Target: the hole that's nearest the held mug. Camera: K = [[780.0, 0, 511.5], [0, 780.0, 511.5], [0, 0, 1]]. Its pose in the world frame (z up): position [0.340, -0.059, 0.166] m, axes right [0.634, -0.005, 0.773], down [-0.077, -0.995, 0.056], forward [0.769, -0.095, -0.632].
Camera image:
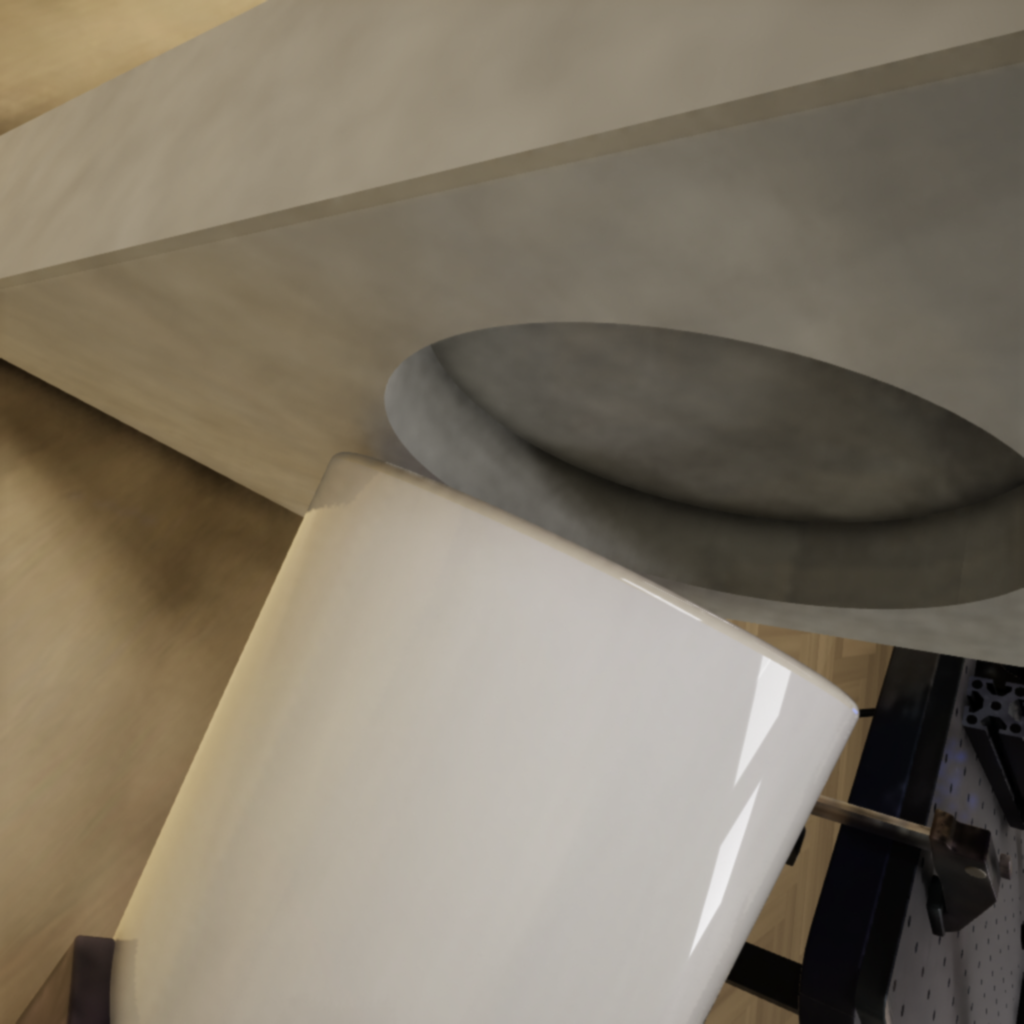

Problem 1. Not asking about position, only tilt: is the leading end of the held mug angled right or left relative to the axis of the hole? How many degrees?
right, 11°
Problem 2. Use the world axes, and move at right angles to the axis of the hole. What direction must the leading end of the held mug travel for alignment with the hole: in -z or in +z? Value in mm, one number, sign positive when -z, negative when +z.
-18
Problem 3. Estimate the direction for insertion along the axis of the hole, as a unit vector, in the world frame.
[0.46, 0.89, 0.00]
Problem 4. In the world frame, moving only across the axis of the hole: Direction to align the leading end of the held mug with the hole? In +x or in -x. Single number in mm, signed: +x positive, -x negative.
-7
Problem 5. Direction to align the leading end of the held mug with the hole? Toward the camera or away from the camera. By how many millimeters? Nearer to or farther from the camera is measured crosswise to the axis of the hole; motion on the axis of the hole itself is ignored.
toward, 16 mm
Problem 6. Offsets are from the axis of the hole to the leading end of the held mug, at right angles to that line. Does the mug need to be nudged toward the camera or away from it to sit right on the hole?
Toward it
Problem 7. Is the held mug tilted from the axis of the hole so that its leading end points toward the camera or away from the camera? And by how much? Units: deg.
toward, 8°
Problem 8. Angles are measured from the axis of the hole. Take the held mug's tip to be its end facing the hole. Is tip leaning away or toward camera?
toward
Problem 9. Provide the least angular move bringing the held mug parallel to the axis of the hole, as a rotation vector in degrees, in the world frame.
[-12, 6, -1]
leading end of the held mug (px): x=585, y=579
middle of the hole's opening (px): x=686, y=504
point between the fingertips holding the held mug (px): x=311, y=961
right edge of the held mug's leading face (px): x=851, y=708
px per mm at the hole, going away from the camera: 2.5
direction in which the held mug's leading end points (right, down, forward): [0.45, -0.89, 0.11]
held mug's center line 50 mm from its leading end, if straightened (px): x=489, y=923
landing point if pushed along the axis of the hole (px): x=602, y=519
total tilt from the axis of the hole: 13°
